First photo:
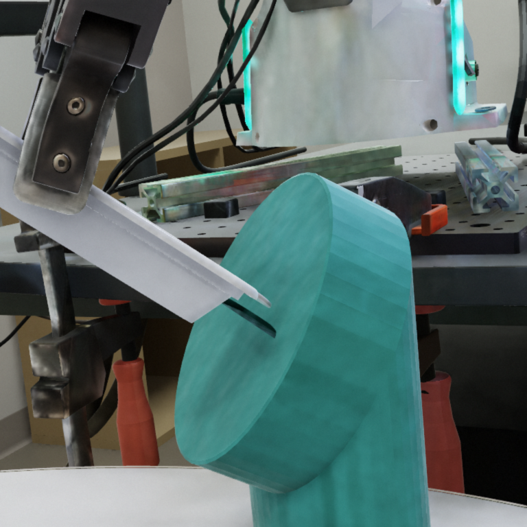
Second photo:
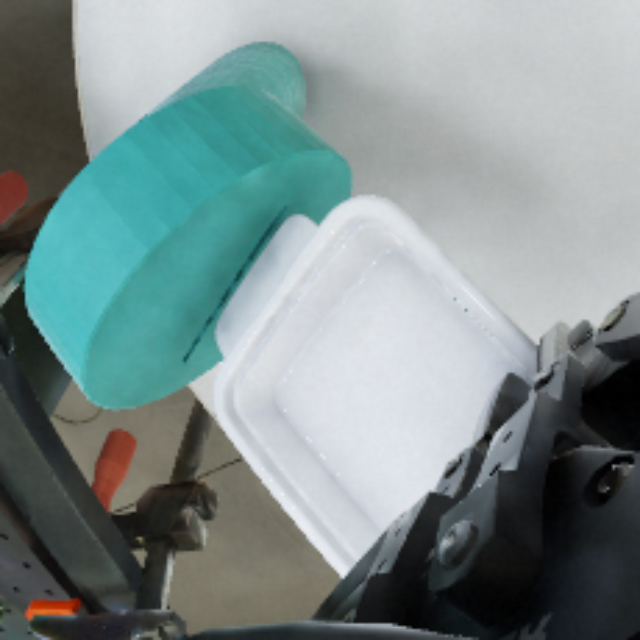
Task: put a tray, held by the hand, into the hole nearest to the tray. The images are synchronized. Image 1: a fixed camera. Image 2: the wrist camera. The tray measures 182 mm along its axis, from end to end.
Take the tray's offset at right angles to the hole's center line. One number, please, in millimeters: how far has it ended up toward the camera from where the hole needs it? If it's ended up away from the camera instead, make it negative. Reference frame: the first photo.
+17.5 mm
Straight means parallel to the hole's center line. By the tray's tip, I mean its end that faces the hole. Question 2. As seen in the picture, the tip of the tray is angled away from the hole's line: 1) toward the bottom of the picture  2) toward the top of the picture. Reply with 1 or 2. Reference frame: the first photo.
1
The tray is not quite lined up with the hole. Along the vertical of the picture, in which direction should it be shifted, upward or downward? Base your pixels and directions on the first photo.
Downward
